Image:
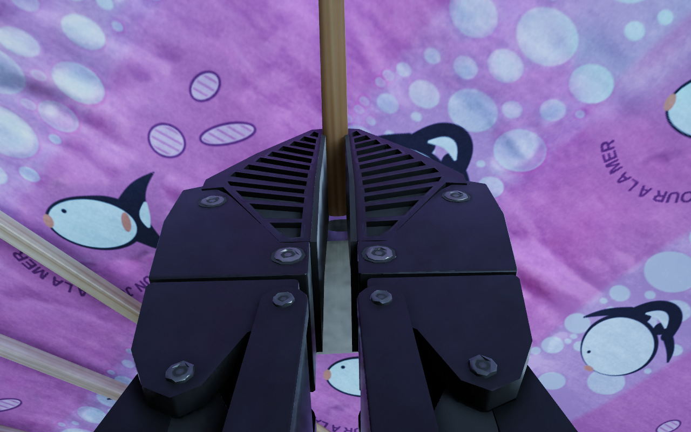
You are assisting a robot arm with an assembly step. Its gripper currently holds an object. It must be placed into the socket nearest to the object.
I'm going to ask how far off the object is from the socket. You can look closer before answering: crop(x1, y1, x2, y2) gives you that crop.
crop(300, 140, 430, 270)
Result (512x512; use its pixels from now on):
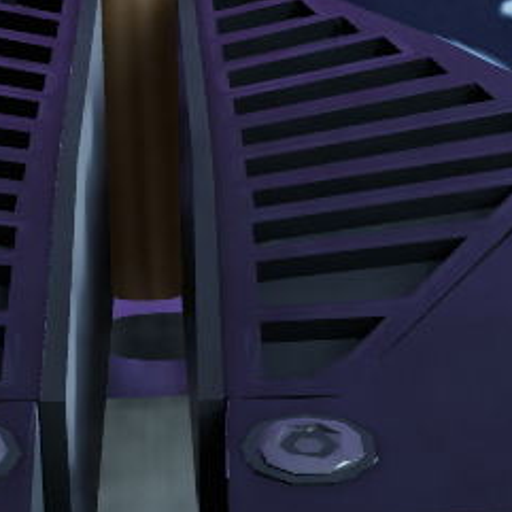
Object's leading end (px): (147, 292)
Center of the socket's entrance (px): (170, 335)
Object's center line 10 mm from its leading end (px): (144, 175)
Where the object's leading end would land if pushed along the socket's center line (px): (148, 326)
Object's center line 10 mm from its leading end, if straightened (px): (143, 176)
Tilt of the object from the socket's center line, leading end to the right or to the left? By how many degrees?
0°
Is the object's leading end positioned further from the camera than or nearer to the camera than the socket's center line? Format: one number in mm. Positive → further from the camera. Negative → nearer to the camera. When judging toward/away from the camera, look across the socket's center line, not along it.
1.7
